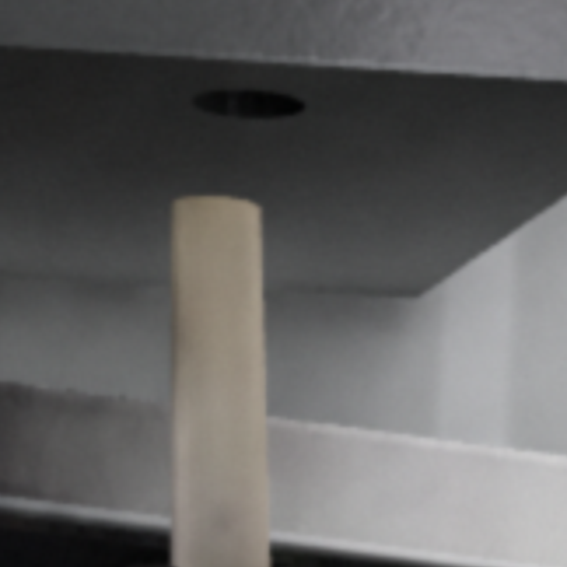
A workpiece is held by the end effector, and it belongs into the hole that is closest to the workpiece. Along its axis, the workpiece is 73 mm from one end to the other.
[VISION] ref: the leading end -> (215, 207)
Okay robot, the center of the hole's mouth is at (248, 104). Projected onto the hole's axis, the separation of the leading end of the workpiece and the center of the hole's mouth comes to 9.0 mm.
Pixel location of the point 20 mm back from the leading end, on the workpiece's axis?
(218, 421)

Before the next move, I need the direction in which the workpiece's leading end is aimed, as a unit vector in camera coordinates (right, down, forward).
[0.01, -0.93, 0.38]

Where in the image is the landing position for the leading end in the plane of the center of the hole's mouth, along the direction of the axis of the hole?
(216, 114)

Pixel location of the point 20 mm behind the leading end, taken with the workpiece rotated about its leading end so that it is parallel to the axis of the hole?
(212, 426)

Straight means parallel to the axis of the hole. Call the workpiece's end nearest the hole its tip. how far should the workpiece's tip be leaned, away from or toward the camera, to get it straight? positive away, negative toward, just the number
-7°

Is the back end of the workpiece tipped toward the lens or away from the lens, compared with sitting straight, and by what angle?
Toward the lens, 7°

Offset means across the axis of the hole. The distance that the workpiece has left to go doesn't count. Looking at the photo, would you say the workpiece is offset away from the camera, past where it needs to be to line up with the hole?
Yes

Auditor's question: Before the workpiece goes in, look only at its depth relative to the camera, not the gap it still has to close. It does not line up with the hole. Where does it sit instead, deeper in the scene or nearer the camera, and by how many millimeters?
Deeper in the scene, 2.7 mm
